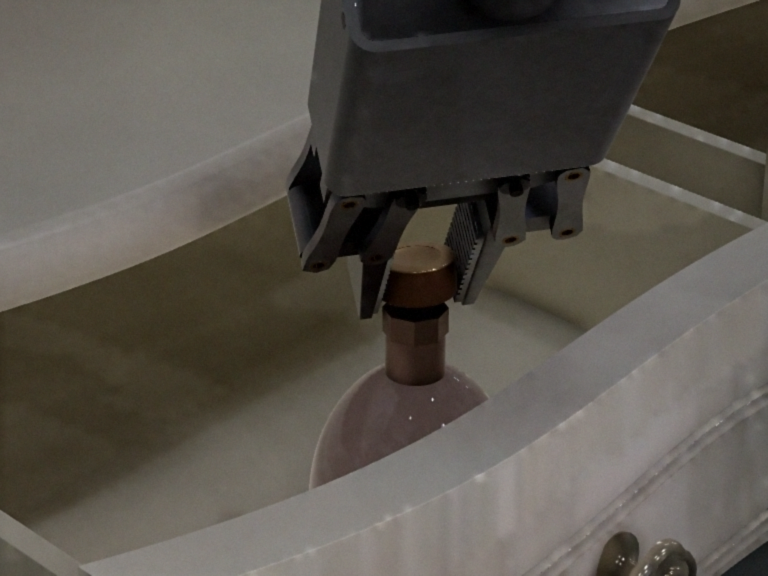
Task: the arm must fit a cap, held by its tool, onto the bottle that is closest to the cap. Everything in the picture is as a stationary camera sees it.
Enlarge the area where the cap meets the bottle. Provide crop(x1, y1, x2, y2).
crop(350, 240, 490, 380)
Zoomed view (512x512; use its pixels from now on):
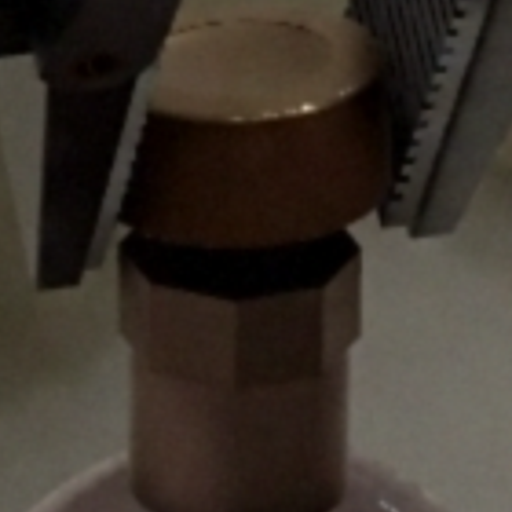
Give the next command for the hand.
Tilt the cap's back end 3 degrees right and 4 degrees towards the camera, pivoting on its bottom. Move the cap 5.1 mm towards the camera. Then slide it straight on.
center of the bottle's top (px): (239, 245)
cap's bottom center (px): (245, 191)
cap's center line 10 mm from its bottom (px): (241, 98)
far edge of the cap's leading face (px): (246, 133)
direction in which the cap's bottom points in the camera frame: [0.05, 0.92, 0.40]
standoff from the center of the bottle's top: 3.4 mm
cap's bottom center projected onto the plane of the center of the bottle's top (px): (245, 221)
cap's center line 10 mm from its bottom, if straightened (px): (245, 101)
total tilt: 4 degrees
